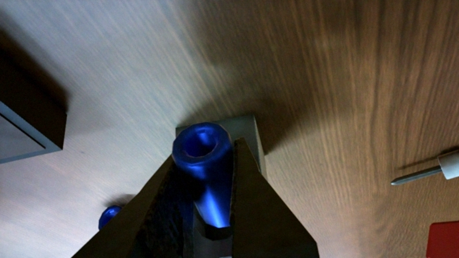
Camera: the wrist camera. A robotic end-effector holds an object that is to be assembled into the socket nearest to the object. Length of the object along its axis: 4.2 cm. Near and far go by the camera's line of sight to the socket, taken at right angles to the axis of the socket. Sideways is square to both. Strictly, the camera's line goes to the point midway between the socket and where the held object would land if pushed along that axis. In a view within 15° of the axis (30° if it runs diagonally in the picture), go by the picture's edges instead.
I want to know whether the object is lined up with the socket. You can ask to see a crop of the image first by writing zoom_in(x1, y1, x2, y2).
zoom_in(140, 118, 280, 258)
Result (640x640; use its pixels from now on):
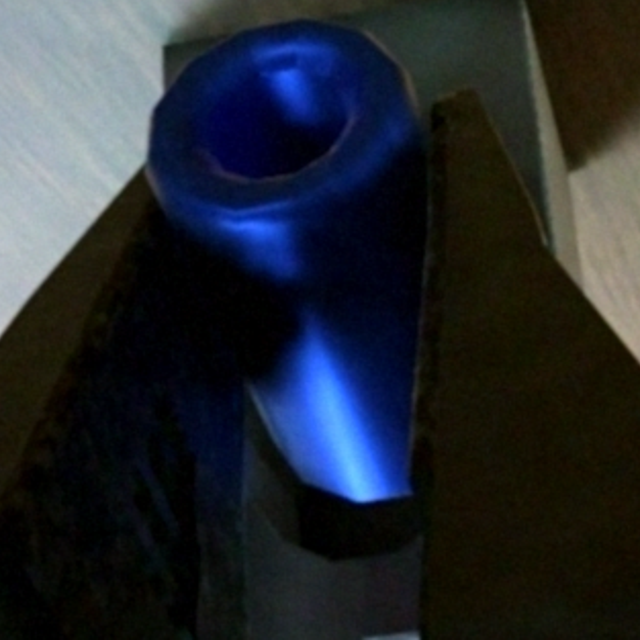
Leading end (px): [390, 405]
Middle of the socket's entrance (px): [356, 440]
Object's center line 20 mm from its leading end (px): [338, 276]
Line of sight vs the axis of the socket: 23°
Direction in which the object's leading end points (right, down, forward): [0.22, 0.69, 0.69]
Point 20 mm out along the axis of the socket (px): [310, 363]
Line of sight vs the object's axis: 37°
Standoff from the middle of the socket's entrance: 3.5 mm
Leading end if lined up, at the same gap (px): [348, 428]
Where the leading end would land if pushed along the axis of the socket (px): [397, 418]
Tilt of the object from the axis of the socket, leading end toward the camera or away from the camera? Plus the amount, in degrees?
Toward, 13°
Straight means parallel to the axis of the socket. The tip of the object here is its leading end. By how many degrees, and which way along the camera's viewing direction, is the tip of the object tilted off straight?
13° toward the camera
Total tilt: 14°
